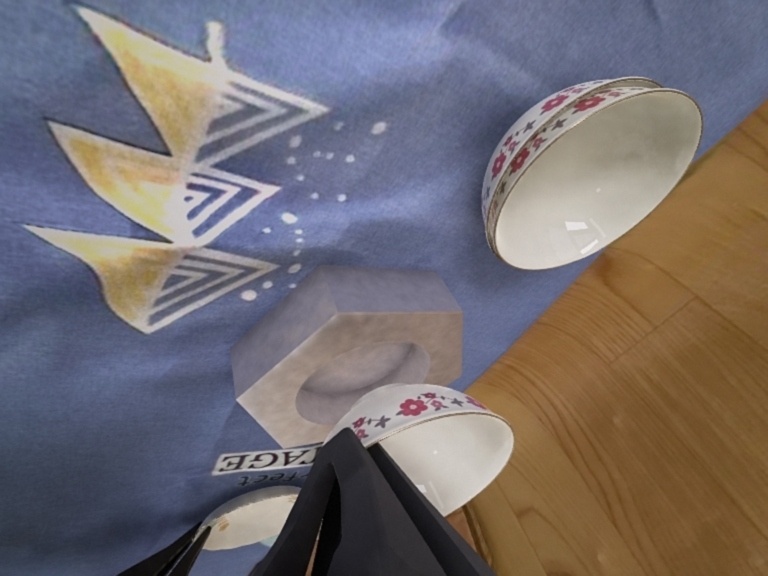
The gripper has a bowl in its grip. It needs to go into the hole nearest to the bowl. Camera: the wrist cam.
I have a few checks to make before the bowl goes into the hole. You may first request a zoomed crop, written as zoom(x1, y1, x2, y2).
zoom(140, 140, 530, 530)
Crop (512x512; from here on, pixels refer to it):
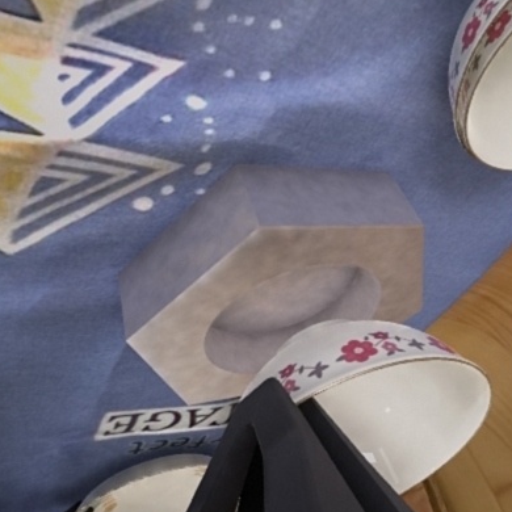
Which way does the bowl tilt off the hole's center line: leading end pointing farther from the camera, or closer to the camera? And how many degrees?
Farther, 8°
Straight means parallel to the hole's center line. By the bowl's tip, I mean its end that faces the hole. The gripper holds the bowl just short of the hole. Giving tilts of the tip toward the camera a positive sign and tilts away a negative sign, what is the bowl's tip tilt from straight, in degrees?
-8°
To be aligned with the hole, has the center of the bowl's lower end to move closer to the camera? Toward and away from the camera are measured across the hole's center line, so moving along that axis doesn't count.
No
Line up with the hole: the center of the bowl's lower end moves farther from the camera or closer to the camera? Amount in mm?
Farther, 33 mm
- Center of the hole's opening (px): [296, 323]
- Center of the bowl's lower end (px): [321, 355]
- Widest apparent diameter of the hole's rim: 187 px
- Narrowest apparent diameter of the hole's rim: 91 px
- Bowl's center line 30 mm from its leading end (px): [352, 431]
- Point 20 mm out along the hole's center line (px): [311, 363]
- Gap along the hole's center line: 33 mm
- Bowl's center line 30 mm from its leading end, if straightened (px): [353, 437]
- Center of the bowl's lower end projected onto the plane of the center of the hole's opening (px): [293, 282]
